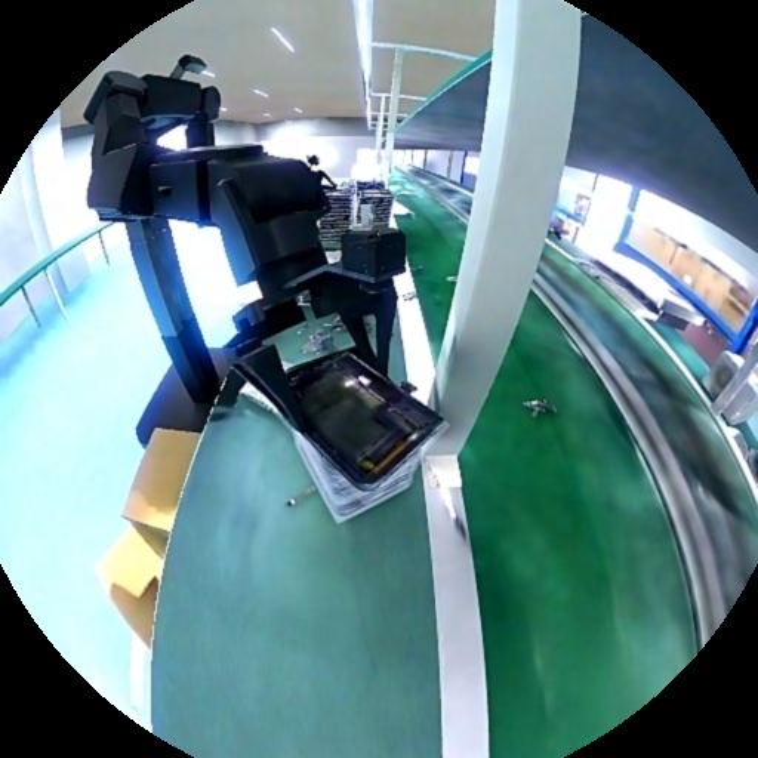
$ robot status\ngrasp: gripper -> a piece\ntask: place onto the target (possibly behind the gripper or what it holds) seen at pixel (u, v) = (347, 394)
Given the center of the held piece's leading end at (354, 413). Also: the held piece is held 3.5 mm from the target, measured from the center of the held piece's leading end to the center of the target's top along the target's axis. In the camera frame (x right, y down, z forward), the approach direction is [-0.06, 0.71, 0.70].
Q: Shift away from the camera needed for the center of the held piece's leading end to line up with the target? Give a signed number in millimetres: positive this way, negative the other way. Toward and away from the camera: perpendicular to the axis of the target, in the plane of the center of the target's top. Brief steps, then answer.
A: Lower end at (354, 413), target at (347, 394)
Gap along the axis ≈ 3.5 mm
Pushed straight on, it lands at (354, 416)
Its miss has a component of 21.6 px toward the camera
Scale that way ≈ 0.88 px/mm
Offset = 21.6 / 0.88 = 24.5 mm
Answer: 24.5
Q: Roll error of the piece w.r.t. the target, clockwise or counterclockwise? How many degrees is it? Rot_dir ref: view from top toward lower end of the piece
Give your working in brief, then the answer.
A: Across its lower end, its midline runs from (306, 448) to (393, 384)
Matched to the target, that would run from (298, 436) to (403, 393)
So it's rolled about 15° counterclockwise
Answer: counterclockwise, 15°
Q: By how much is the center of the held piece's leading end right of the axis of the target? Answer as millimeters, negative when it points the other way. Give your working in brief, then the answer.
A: Lower end at (354, 413), target at (347, 394)
Gap along the axis ≈ 3.5 mm
Pushed straight on, it lands at (354, 416)
Its miss has a component of 6.2 px right
Scale that way ≈ 1.14 px/mm
Offset = 6.2 / 1.14 = 5.4 mm
Answer: 5.4
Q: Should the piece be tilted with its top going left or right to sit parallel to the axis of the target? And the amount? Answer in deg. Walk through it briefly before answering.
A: Lower end at (354, 413)
10 mm back along its center line: (354, 406)
If it were straight, that would be at (354, 406)
The difference has a component of 0.0 px right
At about 1.23 px/mm, that's 0.0 / 1.23 = 0.0 mm
Its top leans asin(0.0 / 10) = 0° that way
Answer: 0°
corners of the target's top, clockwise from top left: (280, 370), (360, 343), (428, 422), (330, 469)
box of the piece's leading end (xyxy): [263, 352, 450, 506]
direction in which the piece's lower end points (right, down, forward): [-0.07, 0.72, 0.69]
